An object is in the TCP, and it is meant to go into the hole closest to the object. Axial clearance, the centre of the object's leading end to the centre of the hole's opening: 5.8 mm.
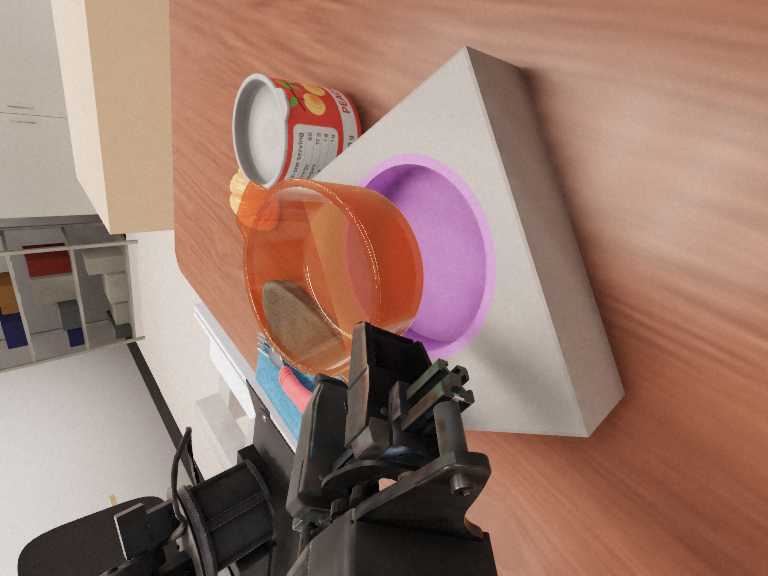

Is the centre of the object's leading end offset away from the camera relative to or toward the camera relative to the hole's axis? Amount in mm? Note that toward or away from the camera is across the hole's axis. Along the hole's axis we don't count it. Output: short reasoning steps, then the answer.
Leading end at (358, 269), hole at (405, 261)
Gap along the axis ≈ 5.8 mm
Pushed straight in, it lands at (366, 267)
Its miss has a component of 38.8 px away from the camera
Scale that way ≈ 1.38 px/mm
Offset = 38.8 / 1.38 = 28.1 mm
=> Away, 28.1 mm
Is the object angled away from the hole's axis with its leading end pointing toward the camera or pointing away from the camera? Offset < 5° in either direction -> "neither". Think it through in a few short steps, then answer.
Leading end at (358, 269)
30 mm back along its center line: (313, 279)
If it were straight, that would be at (307, 279)
The difference has a component of 5.1 px toward the camera
At about 1.18 px/mm, that's 5.1 / 1.18 = 4.3 mm
Its tail end leans asin(4.3 / 30) = 8° that way, so its leading end points away from the camera
=> Away
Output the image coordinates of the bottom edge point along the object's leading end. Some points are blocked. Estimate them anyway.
(374, 345)
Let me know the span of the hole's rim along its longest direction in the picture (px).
189 px
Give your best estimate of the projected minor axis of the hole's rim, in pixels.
137 px
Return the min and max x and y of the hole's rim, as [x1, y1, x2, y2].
[347, 164, 486, 350]
